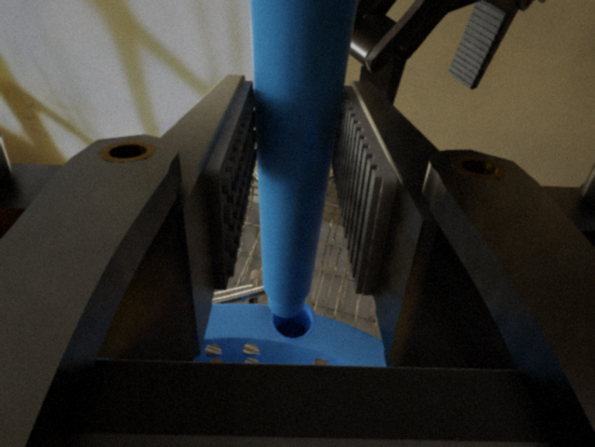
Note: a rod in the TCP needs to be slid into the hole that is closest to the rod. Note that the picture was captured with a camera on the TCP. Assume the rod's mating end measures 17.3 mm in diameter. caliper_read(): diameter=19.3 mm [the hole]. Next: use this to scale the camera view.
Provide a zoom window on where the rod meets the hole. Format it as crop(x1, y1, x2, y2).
crop(210, 240, 340, 370)
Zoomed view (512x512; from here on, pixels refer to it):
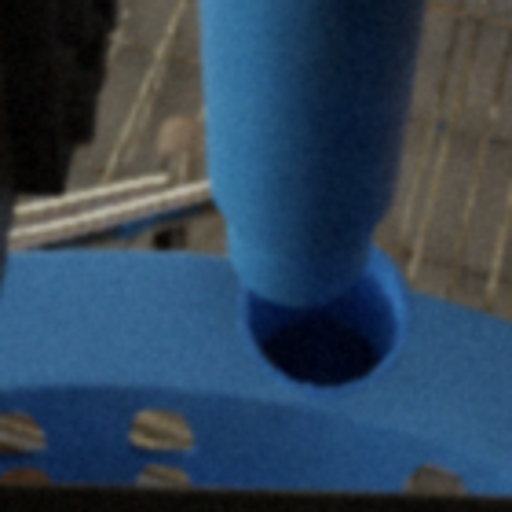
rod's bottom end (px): (299, 242)
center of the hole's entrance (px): (325, 310)
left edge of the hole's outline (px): (249, 303)
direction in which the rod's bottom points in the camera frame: [-0.05, 0.60, 0.80]
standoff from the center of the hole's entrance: 1.62 cm
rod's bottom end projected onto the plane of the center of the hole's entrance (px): (295, 296)
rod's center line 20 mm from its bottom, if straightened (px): (305, 163)

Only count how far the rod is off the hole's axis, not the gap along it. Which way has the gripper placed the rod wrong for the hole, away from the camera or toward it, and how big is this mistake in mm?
Away from the camera, 1.5 mm.

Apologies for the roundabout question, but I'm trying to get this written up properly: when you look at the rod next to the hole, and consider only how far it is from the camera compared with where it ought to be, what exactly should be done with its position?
Move it closer to the camera
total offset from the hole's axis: 0.43 cm
